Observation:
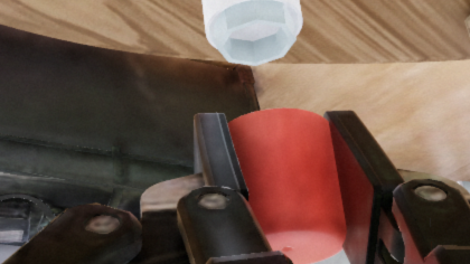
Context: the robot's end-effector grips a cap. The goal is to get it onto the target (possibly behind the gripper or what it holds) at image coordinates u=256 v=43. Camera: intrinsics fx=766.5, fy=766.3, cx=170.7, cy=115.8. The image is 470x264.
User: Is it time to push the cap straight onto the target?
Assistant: Yes. It's lined up and straight, so slide it straight on.

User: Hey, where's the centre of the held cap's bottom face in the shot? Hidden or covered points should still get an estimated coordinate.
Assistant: (272, 137)

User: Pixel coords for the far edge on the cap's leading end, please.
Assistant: (276, 162)

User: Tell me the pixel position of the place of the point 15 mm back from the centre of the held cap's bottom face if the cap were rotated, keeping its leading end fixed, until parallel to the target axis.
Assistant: (281, 198)

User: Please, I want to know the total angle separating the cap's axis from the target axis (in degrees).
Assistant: 1
